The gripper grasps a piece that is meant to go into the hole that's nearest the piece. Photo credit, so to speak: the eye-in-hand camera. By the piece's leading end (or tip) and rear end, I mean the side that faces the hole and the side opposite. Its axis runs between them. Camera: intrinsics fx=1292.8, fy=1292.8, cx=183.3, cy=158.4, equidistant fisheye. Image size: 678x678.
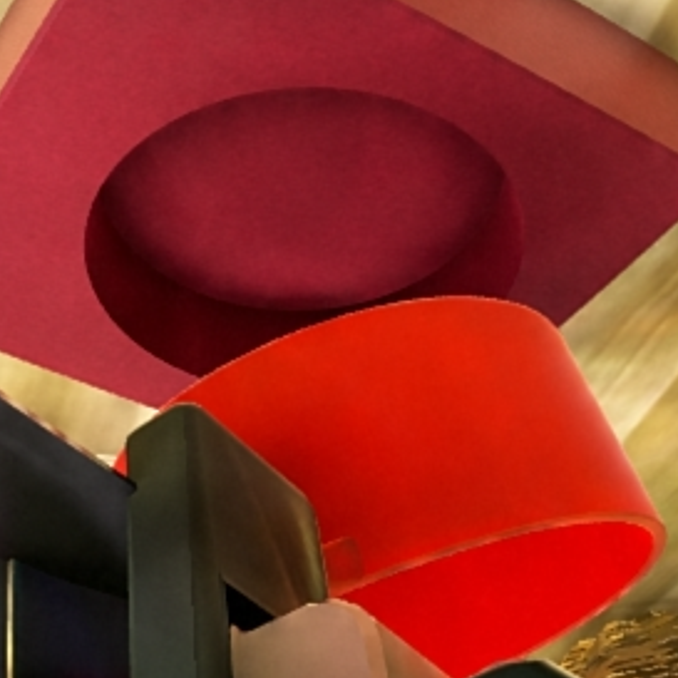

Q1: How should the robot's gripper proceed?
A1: Tilt the piece's rear end 16 deg left and 10 deg to the near side, pivoting on its leading end. Move the piece 3.9 mm left and 1.2 mm to the far side. Then slide it straight in.
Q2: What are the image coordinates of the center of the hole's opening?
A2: [304, 259]
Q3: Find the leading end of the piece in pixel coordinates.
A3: [337, 433]
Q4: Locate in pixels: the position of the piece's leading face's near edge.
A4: [348, 307]
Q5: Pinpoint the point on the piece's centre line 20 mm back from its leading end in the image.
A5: [382, 554]
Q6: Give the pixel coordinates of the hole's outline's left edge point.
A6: [86, 269]
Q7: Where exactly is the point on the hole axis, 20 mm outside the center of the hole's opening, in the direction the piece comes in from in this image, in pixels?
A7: [308, 353]
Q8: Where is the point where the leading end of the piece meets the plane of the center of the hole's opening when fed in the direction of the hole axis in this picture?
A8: [328, 253]
